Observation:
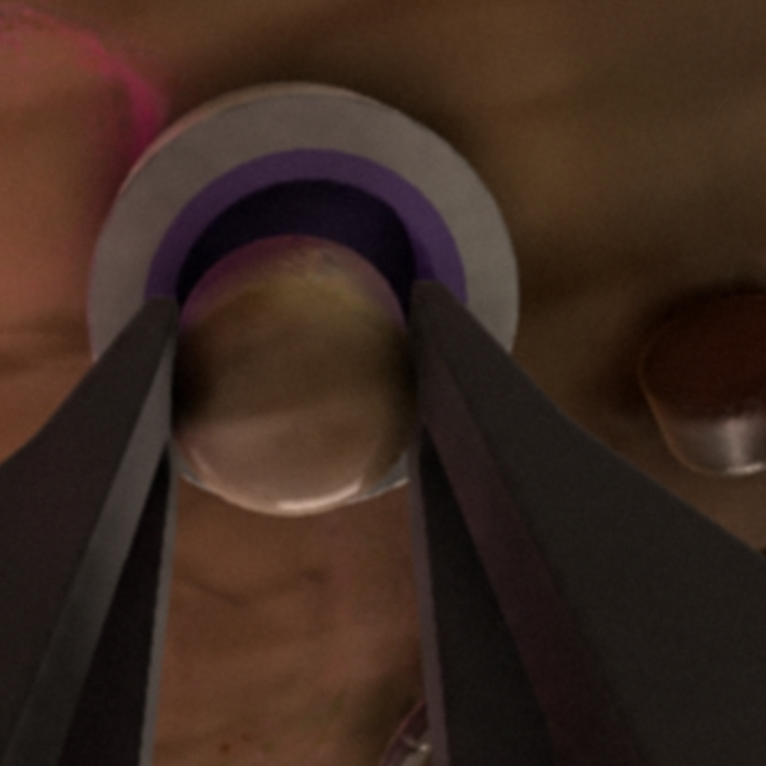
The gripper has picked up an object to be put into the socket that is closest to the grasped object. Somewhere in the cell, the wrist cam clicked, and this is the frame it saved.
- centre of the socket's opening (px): (306,312)
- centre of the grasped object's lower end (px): (290,343)
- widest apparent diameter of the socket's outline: 270 px
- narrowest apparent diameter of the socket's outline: 254 px
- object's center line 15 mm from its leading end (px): (292,390)
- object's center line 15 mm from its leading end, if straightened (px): (301,384)
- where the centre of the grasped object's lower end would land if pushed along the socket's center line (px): (289,337)

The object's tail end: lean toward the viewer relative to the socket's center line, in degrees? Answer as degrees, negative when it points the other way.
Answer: -1

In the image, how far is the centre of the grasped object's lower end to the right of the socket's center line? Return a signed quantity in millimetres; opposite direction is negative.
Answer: -2.8

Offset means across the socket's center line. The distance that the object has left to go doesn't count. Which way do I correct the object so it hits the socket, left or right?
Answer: right

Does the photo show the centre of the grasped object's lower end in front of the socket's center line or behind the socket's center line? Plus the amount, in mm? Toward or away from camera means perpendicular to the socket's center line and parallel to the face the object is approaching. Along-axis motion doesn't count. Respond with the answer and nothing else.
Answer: 2.4 mm behind

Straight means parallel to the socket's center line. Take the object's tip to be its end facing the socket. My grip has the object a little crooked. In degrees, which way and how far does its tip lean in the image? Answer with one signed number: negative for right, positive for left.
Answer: -4°
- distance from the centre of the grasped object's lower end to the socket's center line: 3.6 mm
